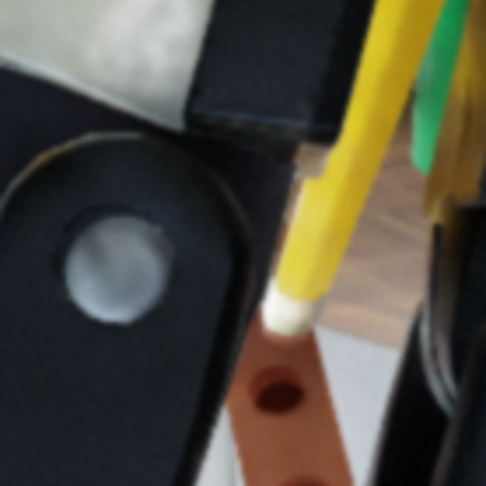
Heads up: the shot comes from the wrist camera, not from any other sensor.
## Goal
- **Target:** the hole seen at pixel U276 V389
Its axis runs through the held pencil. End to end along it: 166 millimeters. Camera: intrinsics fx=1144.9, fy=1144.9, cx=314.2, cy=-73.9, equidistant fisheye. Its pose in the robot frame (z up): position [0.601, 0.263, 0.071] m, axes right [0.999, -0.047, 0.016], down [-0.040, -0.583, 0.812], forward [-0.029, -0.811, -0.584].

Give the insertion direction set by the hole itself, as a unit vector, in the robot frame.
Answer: [0.00, -1.00, 0.00]

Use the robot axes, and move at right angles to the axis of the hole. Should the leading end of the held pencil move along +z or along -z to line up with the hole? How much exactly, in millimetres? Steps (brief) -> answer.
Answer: Move right ≈ -2.0 mm, along [1.00, 0.00, 0.02]
Move down in the image ≈ 6.7 mm, along [-0.02, 0.00, 1.00]
z: -2.0 × 0.02 + 6.7 × 1.0 = 6.7 mm
Answer: +z, 6.7 mm

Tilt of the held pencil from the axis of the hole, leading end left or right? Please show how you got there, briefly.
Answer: Leading end at (285, 327)
50 mm back along its center line: (343, 161)
If it were straight, that would be at (251, 196)
The difference has a component of 90.8 px right
At about 9.68 px/mm, that's 90.8 / 9.68 = 9.4 mm
Its rear end leans asin(9.4 / 50) = 11° that way, so its leading end points left
Answer: left

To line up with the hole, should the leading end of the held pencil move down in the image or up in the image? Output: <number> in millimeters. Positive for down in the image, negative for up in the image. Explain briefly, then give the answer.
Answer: Leading end at (285, 327), hole at (276, 389)
Gap along the axis ≈ 11.3 mm
Pushed straight in, it lands at (290, 347)
Its miss has a component of 42.6 px up in the image
Scale that way ≈ 6.34 px/mm
Offset = 42.6 / 6.34 = 6.7 mm
Answer: +6.7

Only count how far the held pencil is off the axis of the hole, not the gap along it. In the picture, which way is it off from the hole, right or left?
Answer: right

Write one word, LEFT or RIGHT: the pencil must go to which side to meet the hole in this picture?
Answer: LEFT

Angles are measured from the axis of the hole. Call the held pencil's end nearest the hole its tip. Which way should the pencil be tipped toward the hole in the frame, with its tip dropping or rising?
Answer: rising

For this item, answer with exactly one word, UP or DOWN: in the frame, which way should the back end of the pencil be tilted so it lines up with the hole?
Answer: DOWN

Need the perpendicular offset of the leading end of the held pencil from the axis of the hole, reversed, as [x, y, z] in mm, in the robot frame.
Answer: [-2.1, 0.0, 6.7]
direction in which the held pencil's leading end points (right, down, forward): [-0.14, 0.64, 0.75]
